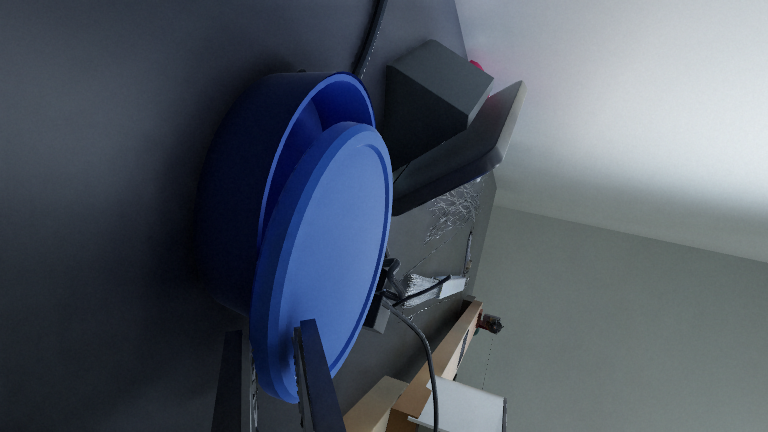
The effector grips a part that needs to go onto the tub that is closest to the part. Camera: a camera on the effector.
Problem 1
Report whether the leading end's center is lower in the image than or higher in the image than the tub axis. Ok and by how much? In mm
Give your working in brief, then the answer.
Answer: Leading end at [326, 257], tub at [330, 205]
Gap along the axis ≈ 1.1 mm
Pushed straight on, it lands at [323, 256]
Its miss has a component of 51.0 px down in the image
Scale that way ≈ 2.78 px/mm
Offset = 51.0 / 2.78 = 18.3 mm
Answer: Lower, 18.3 mm
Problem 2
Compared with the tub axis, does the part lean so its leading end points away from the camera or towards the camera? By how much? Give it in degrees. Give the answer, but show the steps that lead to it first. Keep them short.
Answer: If it were straight, the part would be seen about 68° from end-on
It's seen about 68° from end-on
Its back end leans 68 - 68 = 0°
Answer: 0°
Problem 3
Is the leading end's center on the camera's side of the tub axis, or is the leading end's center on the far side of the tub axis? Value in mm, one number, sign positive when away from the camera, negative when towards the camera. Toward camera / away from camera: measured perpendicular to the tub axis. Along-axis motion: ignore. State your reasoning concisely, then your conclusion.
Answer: Leading end at [326, 257], tub at [330, 205]
Gap along the axis ≈ 1.1 mm
Pushed straight on, it lands at [323, 256]
Its miss has a component of 6.4 px away from the camera
Scale that way ≈ 1.06 px/mm
Offset = 6.4 / 1.06 = 6.0 mm
Answer: 6.0
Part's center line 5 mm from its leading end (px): [338, 260]
